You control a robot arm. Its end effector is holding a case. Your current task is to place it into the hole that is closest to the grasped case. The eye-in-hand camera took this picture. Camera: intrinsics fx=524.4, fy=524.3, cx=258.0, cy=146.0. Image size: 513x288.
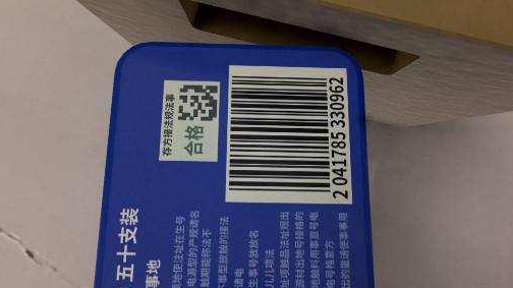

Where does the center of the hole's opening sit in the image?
(295, 41)

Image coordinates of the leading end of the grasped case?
(240, 69)

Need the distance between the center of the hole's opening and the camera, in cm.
13.6 cm

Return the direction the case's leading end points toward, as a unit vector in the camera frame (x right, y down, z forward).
[0.01, -0.96, 0.29]

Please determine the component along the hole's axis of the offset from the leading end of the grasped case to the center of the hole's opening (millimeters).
10.3 mm

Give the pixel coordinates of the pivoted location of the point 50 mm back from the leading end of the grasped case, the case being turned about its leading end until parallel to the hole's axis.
(193, 261)

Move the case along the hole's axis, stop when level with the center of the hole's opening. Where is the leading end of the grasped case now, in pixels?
(249, 29)

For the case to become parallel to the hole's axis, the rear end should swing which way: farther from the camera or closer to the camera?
farther

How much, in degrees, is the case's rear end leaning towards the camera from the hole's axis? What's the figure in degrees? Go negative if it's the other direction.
18

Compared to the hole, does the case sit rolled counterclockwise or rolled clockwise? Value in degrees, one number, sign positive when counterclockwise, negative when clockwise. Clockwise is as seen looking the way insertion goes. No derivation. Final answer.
-1

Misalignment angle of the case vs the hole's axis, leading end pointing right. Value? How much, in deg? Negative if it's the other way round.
-12

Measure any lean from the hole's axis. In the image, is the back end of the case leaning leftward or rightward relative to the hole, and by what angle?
Rightward, 12°
